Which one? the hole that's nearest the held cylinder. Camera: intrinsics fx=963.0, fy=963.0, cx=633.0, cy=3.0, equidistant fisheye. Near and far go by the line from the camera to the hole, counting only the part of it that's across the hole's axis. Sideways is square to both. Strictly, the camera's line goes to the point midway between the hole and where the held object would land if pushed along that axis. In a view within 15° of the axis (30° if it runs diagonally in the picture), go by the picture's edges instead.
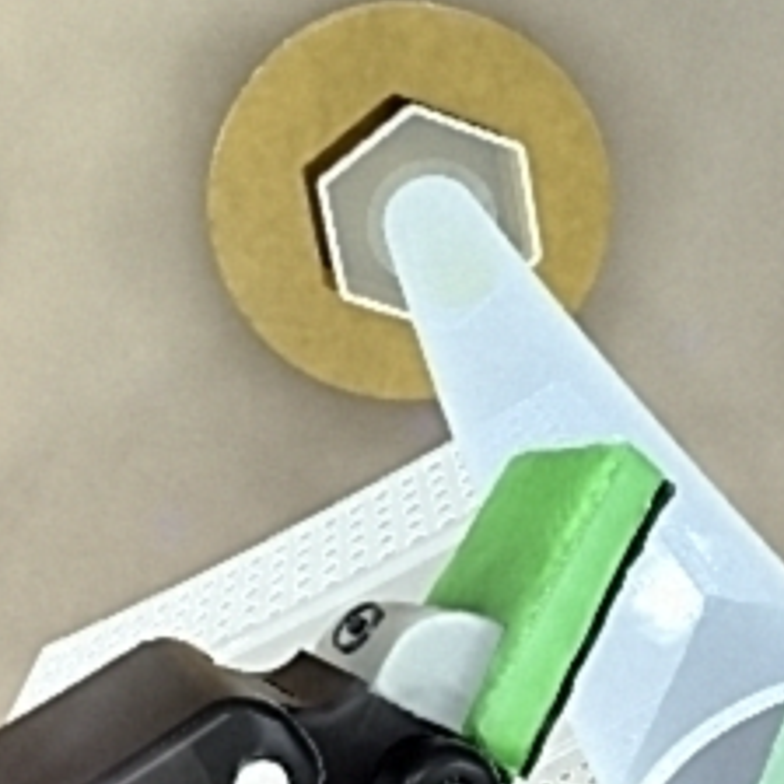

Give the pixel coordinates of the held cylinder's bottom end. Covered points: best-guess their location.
(430, 219)
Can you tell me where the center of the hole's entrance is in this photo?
(413, 211)
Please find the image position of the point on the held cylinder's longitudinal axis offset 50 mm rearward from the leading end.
(454, 265)
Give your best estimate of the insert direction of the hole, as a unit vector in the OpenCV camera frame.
[-0.32, -0.03, 0.95]
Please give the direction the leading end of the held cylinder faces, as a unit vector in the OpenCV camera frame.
[-0.33, -0.03, 0.94]
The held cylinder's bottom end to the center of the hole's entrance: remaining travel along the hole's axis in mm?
Hard to tell from nearly end-on: probably 0 to 29 mm. A side view would help.
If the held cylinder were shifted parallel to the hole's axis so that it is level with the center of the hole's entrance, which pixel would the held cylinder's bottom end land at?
(429, 216)
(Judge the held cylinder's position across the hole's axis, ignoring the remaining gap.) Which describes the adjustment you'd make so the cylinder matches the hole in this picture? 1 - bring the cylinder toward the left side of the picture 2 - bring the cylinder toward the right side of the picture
1
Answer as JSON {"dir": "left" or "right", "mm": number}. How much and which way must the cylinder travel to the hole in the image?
{"dir": "left", "mm": 3.9}
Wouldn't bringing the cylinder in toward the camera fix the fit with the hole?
Yes
